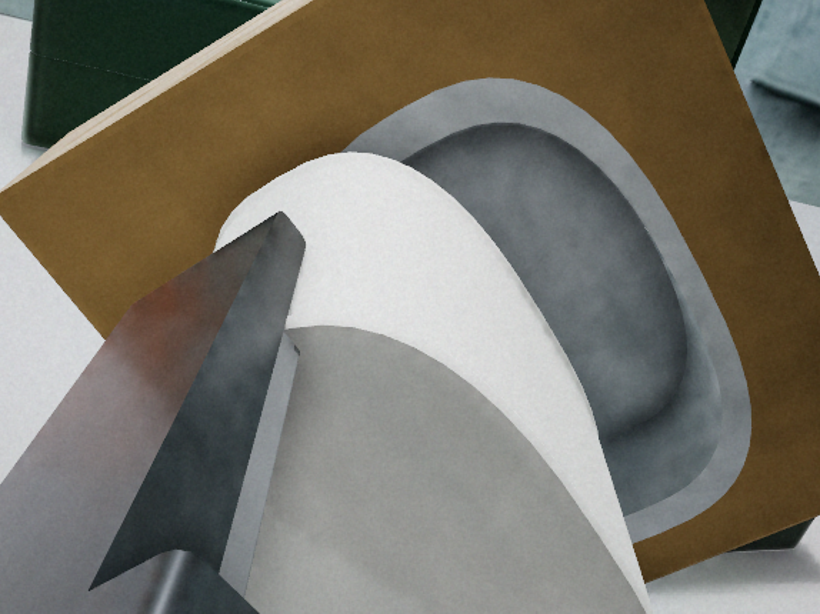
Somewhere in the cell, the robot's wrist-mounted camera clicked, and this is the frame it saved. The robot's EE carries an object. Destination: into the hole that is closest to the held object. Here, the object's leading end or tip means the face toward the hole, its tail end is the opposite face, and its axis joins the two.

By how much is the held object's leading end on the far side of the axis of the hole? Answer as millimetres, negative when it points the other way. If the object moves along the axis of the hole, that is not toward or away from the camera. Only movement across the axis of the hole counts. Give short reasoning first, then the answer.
Leading end at (418, 373), hole at (543, 347)
Gap along the axis ≈ 13.4 mm
Pushed straight in, it lands at (418, 326)
Its miss has a component of 34.5 px to the near side
Scale that way ≈ 5.48 px/mm
Offset = 34.5 / 5.48 = 6.3 mm
=> -6.3
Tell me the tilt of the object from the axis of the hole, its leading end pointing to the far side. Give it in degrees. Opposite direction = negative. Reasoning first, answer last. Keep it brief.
Leading end at (418, 373)
30 mm back along its center line: (421, 520)
If it were straight, that would be at (416, 519)
The difference has a component of 1.8 px to the far side
At about 6.93 px/mm, that's 1.8 / 6.93 = 0.3 mm
Its tail end leans asin(0.3 / 30) = 1° that way, so its leading end points to the near side
=> -1
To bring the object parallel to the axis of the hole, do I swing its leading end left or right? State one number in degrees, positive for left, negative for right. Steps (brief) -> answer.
Leading end at (418, 373)
30 mm back along its center line: (421, 520)
If it were straight, that would be at (416, 519)
The difference has a component of 4.1 px right
At about 8.87 px/mm, that's 4.1 / 8.87 = 0.5 mm
Its tail end leans asin(0.5 / 30) = 1° that way, so its leading end points left
=> -1
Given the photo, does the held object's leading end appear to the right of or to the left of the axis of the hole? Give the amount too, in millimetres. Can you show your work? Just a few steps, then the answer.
Leading end at (418, 373), hole at (543, 347)
Gap along the axis ≈ 13.4 mm
Pushed straight in, it lands at (418, 326)
Its miss has a component of 121.5 px left
Scale that way ≈ 6.37 px/mm
Offset = 121.5 / 6.37 = 19.1 mm
=> 19.1 mm left
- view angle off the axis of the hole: 32 deg
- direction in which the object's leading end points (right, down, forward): [0.00, -0.45, 0.89]
